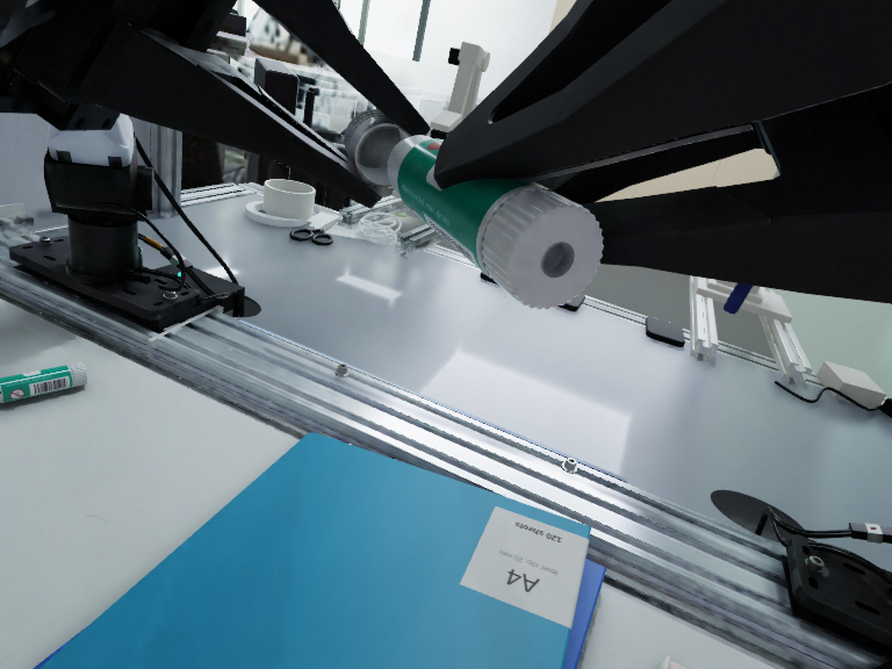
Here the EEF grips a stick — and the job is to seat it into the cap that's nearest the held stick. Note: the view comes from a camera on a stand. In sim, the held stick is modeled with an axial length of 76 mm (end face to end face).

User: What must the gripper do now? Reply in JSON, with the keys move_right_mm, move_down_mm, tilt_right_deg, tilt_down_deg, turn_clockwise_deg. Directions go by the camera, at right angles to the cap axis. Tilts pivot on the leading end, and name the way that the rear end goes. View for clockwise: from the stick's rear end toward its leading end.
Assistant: {"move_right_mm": -3.7, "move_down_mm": 2.1, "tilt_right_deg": -4, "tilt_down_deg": 3, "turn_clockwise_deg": 0}
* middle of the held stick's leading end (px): [413, 165]
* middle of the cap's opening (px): [386, 156]
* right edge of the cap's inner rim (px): [415, 154]
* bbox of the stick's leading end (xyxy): [386, 135, 440, 193]
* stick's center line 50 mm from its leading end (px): [492, 217]
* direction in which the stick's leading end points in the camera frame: [-0.37, -0.45, 0.81]
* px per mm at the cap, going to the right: 3.3
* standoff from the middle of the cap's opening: 18.8 mm
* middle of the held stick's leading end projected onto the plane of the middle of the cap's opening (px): [398, 148]
